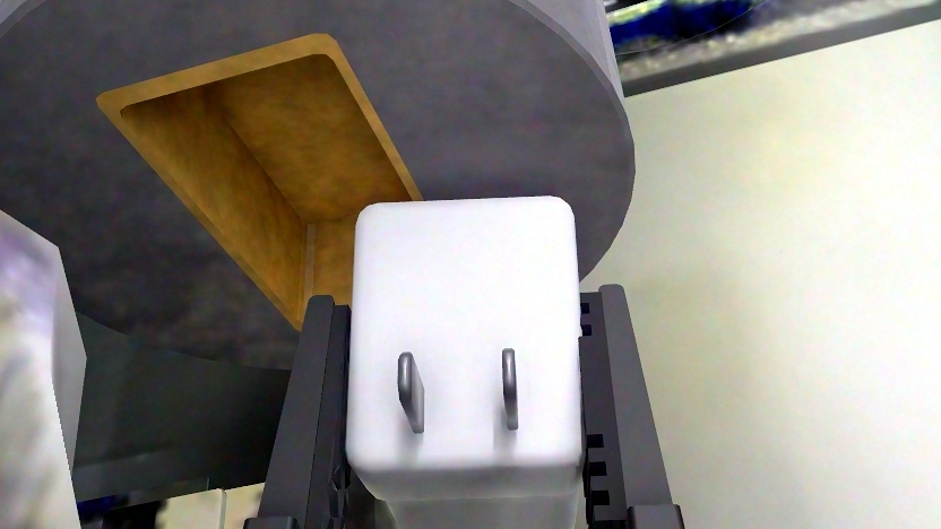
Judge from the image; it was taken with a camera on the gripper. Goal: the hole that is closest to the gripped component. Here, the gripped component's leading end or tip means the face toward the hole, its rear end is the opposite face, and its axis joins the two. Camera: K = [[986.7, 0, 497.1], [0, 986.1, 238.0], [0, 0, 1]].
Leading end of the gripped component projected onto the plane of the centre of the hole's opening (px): [473, 252]
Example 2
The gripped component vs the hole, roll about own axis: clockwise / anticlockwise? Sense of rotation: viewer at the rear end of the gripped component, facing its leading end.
Clockwise
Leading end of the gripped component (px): [476, 280]
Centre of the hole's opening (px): [311, 210]
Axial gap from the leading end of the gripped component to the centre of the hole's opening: 6.3 mm
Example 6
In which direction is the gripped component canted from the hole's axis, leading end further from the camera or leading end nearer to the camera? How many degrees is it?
11° nearer
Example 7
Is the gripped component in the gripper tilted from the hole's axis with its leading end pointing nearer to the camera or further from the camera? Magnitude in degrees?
11° nearer
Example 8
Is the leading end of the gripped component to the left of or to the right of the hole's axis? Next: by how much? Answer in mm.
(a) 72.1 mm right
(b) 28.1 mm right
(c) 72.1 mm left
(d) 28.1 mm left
b
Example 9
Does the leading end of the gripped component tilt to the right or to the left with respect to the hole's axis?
Right
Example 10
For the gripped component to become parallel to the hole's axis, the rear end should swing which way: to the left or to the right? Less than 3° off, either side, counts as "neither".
neither
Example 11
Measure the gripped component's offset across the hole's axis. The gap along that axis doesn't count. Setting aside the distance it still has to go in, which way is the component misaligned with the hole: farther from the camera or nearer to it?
Farther
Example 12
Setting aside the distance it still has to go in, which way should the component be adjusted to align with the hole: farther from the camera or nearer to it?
Nearer
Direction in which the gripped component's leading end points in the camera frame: [-0.02, -0.89, 0.45]
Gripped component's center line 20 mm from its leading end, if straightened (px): [483, 379]
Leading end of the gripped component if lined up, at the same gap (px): [310, 240]
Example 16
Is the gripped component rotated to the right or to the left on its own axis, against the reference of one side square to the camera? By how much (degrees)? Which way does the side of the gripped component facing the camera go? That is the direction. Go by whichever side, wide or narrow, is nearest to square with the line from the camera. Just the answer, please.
3° left
